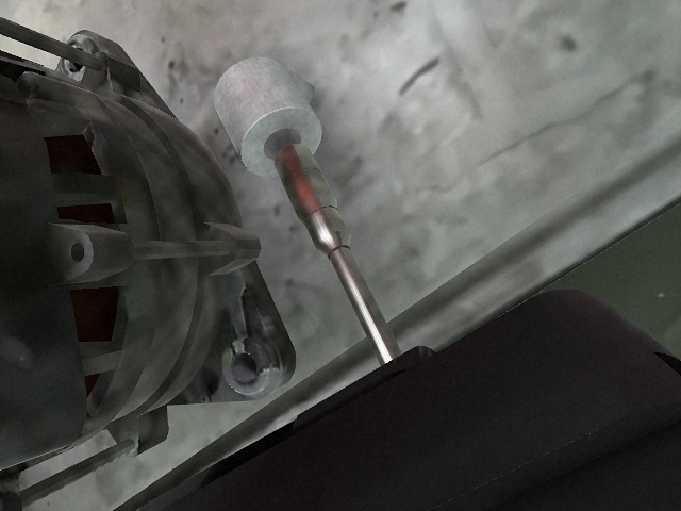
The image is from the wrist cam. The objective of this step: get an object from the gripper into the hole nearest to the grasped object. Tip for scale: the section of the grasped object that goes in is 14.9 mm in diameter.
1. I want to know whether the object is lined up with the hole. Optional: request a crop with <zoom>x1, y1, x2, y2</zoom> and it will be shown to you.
<zoom>250, 90, 420, 260</zoom>
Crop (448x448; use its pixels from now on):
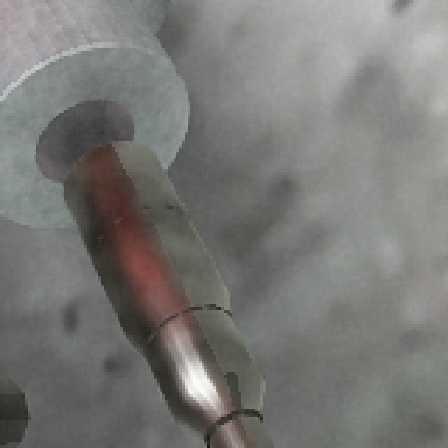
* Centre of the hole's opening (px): (85, 143)
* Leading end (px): (110, 177)
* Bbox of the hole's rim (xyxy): [34, 99, 135, 184]
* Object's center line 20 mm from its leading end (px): (160, 280)
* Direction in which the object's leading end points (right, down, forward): [-0.39, -0.79, 0.47]
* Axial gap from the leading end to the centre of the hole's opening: 10.1 mm
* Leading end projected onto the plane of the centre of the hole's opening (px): (83, 131)
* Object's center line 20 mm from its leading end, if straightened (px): (167, 277)
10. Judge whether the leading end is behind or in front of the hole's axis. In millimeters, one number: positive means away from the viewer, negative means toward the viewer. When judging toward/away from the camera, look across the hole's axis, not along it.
-2.4
